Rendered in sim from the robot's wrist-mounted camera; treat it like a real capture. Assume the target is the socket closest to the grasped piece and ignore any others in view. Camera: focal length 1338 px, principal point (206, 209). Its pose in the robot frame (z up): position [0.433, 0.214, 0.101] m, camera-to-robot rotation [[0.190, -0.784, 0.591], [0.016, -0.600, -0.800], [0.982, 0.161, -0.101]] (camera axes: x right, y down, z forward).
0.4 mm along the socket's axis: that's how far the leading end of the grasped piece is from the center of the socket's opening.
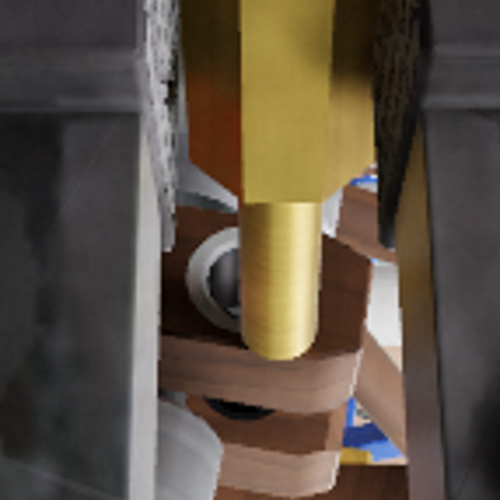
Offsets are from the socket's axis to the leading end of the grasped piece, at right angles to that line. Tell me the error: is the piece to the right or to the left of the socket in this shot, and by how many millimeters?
To the right, 1.9 millimeters

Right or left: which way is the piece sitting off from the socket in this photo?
right

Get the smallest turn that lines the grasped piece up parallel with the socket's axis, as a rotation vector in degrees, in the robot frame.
[1, 0, 1]

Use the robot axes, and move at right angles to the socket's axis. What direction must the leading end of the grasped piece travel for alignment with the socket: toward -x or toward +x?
+x

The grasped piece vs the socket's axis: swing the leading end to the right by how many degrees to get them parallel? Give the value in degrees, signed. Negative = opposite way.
-1

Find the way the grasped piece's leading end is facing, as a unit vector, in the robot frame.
[-0.02, -1.00, 0.05]

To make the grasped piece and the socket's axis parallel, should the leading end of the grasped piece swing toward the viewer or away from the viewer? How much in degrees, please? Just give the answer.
1° away

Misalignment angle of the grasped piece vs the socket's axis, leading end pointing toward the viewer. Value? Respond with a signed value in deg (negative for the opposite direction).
1

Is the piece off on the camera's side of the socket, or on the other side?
the camera's side

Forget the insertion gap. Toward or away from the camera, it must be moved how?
Away from the camera

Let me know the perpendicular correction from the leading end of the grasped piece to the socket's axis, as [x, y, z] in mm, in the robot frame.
[4.4, -0.1, -2.5]

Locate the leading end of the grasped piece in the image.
(278, 335)

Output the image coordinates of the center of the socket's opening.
(251, 279)

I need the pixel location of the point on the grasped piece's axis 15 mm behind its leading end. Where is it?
(280, 193)

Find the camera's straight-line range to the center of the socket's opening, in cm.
9.3 cm

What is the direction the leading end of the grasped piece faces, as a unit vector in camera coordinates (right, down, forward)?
[0.03, 0.62, 0.78]

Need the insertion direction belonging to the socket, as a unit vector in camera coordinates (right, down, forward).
[0.01, 0.60, 0.80]

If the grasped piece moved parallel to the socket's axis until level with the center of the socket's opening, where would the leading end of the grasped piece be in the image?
(278, 338)

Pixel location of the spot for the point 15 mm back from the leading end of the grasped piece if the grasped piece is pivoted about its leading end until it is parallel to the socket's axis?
(286, 197)
